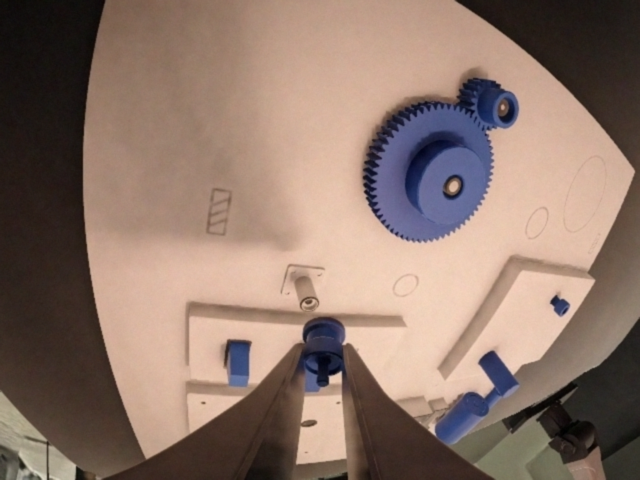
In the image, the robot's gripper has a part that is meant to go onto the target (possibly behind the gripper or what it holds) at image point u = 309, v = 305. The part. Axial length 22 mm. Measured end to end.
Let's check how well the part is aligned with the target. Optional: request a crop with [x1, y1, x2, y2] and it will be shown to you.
[230, 200, 420, 390]
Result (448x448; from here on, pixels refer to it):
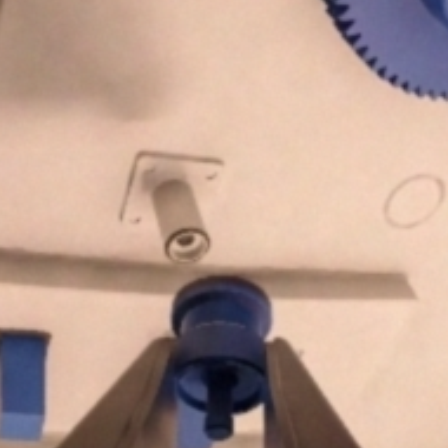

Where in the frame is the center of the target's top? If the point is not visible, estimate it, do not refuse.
(188, 247)

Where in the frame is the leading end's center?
(221, 308)

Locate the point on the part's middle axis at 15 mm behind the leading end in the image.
(219, 389)

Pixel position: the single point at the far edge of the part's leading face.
(231, 340)

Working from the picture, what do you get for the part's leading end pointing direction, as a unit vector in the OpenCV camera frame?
[0.03, -0.49, 0.87]

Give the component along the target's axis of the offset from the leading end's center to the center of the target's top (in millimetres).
24.7

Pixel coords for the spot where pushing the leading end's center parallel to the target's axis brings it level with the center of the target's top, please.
(187, 205)

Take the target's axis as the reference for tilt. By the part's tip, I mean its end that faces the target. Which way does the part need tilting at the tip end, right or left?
Left

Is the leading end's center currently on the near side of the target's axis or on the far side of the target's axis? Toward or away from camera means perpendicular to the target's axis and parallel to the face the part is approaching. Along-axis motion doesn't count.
Near side

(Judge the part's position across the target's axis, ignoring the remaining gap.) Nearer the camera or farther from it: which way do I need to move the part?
Farther from it.

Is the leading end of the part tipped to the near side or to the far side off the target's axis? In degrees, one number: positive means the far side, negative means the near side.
4
